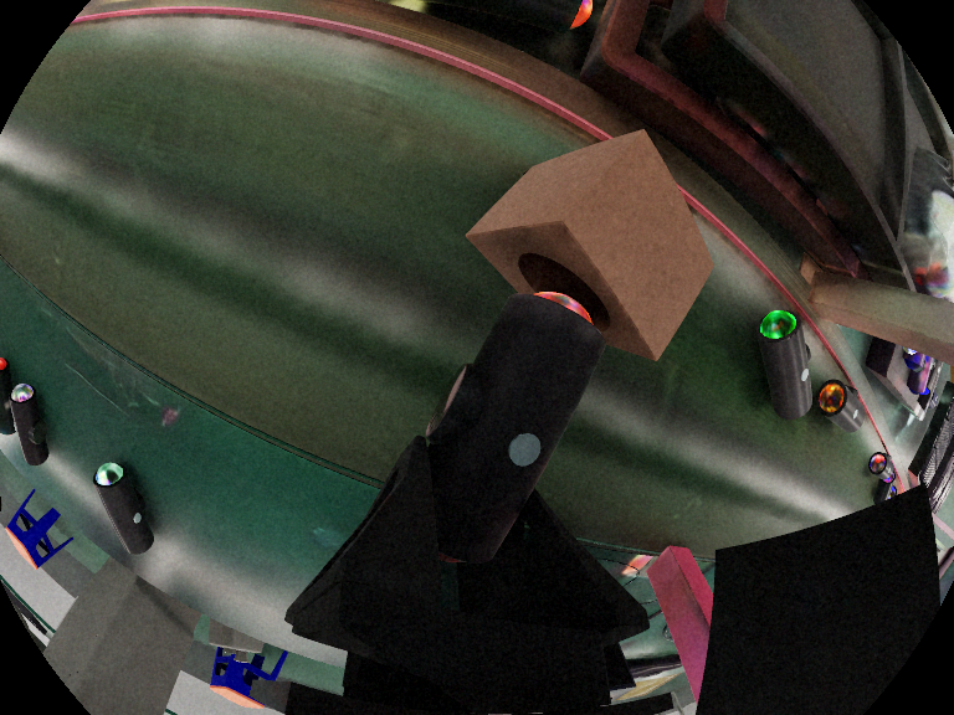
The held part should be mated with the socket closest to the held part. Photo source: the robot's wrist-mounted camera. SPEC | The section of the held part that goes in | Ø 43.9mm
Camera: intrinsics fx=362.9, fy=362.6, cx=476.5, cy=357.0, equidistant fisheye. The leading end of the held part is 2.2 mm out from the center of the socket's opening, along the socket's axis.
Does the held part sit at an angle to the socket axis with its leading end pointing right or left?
left

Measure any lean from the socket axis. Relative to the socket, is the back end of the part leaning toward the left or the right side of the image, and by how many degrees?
Toward the right side, 12 degrees

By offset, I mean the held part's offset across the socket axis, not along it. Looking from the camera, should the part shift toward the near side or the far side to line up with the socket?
Far side

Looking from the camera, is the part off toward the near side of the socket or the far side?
Near side

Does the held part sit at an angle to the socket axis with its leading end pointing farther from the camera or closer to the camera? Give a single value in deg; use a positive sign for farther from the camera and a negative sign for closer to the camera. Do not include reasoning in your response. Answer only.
+1
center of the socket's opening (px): (562,294)
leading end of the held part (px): (567,300)
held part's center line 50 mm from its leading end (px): (512,409)
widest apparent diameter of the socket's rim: 114 px
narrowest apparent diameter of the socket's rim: 40 px
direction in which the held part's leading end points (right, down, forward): [0.47, -0.88, 0.10]
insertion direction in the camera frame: [0.64, -0.77, 0.07]
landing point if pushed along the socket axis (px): (570,296)
